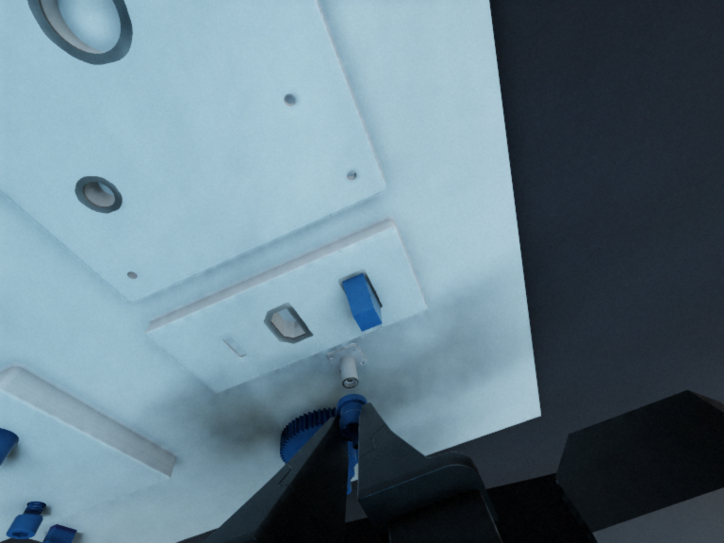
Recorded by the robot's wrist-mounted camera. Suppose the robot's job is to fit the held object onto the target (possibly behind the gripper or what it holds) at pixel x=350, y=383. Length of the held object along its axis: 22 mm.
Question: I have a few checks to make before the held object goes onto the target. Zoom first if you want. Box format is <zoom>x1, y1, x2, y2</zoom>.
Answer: <zoom>310, 370, 420, 480</zoom>
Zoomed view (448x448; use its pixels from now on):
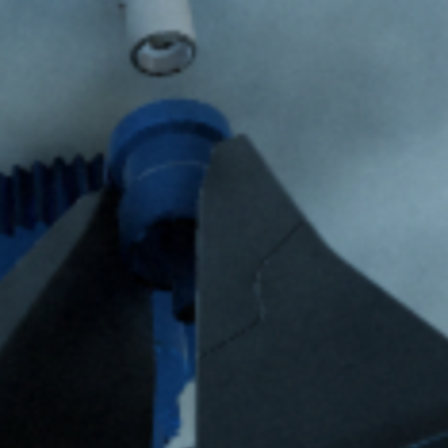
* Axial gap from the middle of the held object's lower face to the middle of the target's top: 11.9 mm
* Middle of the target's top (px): (164, 56)
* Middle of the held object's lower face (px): (170, 140)

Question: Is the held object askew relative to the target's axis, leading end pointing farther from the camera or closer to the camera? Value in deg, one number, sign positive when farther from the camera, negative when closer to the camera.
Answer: +8

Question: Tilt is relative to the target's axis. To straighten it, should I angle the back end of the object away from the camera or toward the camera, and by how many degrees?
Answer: Away from the camera, 8 degrees
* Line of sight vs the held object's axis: 50°
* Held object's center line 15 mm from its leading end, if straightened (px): (187, 262)
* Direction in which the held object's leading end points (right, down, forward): [-0.12, -0.46, 0.88]

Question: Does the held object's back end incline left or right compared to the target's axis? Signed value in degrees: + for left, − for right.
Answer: +1

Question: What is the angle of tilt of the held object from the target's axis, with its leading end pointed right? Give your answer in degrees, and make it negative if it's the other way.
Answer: +1
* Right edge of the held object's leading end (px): (232, 130)
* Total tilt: 8°
